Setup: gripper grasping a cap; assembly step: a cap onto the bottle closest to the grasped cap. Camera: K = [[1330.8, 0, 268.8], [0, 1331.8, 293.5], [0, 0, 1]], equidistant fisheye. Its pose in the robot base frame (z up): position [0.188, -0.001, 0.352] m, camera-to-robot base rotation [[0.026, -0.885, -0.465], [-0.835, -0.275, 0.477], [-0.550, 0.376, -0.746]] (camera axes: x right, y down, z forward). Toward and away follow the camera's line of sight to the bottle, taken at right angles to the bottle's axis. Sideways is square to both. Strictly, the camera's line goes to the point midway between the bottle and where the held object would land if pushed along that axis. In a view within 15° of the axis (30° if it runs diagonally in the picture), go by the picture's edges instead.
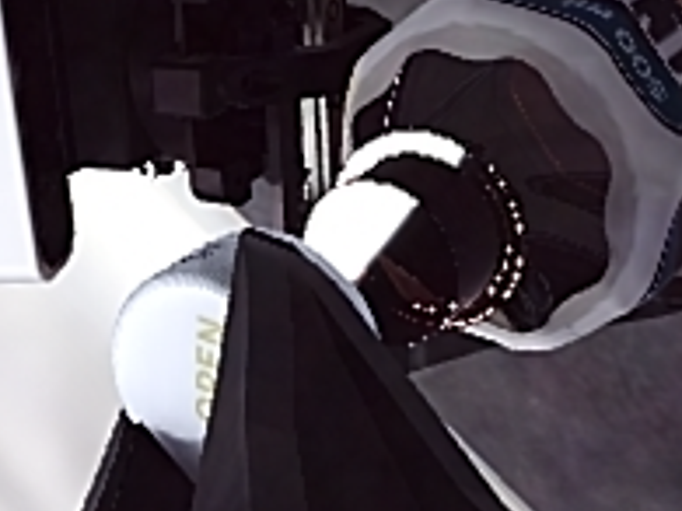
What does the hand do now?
It's lined up and straight, so slide it straight on.
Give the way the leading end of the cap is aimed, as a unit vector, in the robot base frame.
[0.00, 0.00, -1.00]
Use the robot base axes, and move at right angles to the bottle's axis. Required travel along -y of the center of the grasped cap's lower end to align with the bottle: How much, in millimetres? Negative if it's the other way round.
0
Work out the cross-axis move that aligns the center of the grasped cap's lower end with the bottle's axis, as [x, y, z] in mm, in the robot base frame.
[0.3, 0.3, 0.0]
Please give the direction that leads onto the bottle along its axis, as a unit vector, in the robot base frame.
[0.00, 0.00, -1.00]
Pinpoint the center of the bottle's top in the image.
x=378, y=265
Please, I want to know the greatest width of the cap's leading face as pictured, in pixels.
243 px
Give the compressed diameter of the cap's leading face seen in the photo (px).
178 px
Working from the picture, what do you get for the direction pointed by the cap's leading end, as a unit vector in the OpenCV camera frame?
[0.55, -0.37, 0.74]
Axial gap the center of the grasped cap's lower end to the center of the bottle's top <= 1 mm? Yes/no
No
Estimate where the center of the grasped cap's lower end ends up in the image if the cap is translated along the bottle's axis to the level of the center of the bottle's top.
x=379, y=268
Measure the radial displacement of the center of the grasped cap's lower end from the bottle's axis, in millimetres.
0 mm
